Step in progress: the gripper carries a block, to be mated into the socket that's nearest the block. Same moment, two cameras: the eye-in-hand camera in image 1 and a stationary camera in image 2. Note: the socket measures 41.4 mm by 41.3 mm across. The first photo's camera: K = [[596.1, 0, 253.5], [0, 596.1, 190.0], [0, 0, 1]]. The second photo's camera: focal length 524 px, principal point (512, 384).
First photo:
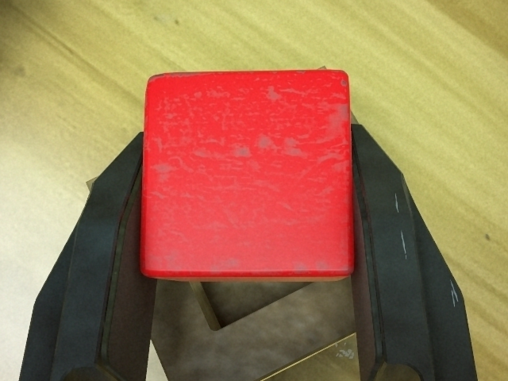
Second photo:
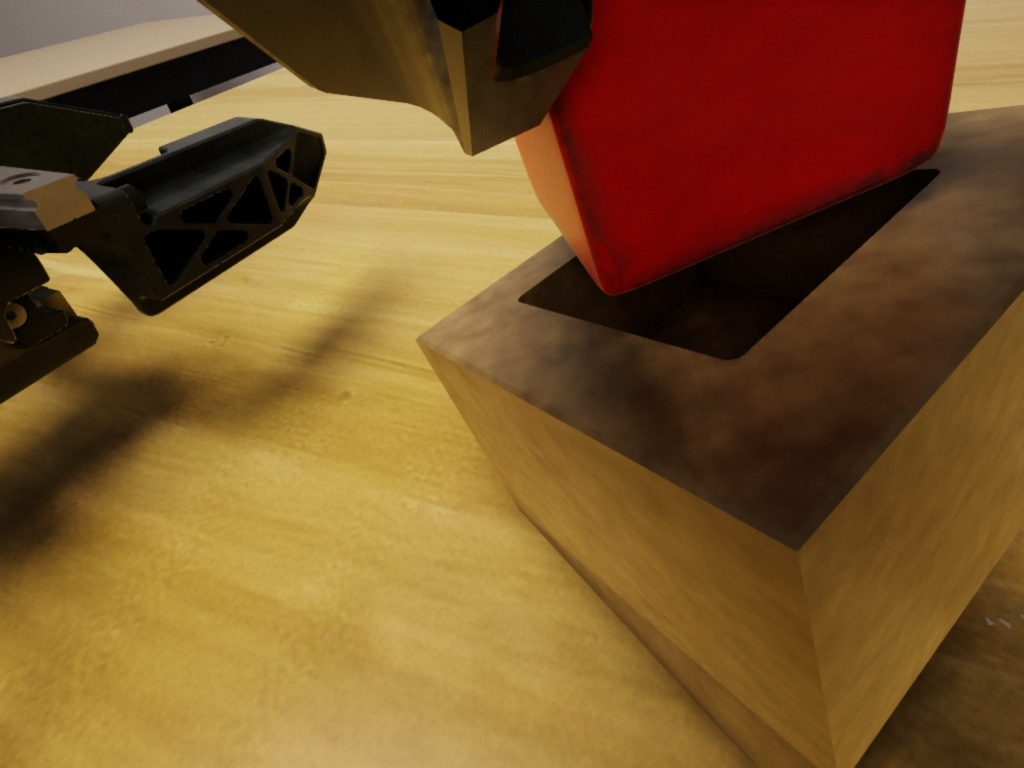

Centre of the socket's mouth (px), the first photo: (250, 225)
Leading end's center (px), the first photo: (258, 202)
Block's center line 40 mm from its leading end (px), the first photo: (245, 169)
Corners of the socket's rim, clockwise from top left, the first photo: (149, 193), (285, 126), (357, 260), (212, 333)
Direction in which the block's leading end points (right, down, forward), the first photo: [0.07, 0.17, 0.98]
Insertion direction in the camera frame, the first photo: [0.10, 0.27, 0.96]
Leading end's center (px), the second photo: (693, 184)
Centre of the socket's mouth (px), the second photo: (699, 243)
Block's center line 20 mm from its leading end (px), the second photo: (670, 28)
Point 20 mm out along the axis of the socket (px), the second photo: (666, 98)
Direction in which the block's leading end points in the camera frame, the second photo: [0.35, 0.71, 0.61]
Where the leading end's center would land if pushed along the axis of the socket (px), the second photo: (702, 227)
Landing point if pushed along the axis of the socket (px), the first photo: (260, 208)

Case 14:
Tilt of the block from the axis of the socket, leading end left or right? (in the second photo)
Left

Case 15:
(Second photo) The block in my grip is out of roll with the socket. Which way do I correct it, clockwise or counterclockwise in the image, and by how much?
Counterclockwise, by 26°.

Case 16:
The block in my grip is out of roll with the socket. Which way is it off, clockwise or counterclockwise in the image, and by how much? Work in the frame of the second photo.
Clockwise, by 26°.

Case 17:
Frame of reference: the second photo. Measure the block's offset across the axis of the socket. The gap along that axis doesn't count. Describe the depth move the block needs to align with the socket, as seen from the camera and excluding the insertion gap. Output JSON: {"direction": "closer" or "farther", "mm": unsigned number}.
{"direction": "closer", "mm": 5.3}

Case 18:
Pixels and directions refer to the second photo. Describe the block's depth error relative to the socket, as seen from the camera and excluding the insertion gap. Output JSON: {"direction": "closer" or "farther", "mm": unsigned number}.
{"direction": "farther", "mm": 5.3}

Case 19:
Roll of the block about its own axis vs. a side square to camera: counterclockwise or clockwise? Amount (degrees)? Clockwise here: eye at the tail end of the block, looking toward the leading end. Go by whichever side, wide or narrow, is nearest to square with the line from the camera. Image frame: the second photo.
Counterclockwise, 22°

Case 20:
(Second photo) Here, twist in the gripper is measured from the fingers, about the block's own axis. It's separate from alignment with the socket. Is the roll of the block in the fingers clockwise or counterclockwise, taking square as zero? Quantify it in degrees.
Clockwise, 1°

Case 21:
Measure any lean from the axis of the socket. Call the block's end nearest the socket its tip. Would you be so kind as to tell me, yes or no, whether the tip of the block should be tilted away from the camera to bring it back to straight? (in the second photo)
No

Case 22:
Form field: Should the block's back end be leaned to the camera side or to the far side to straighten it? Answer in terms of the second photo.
The back end should be leaned 5° to the far side.
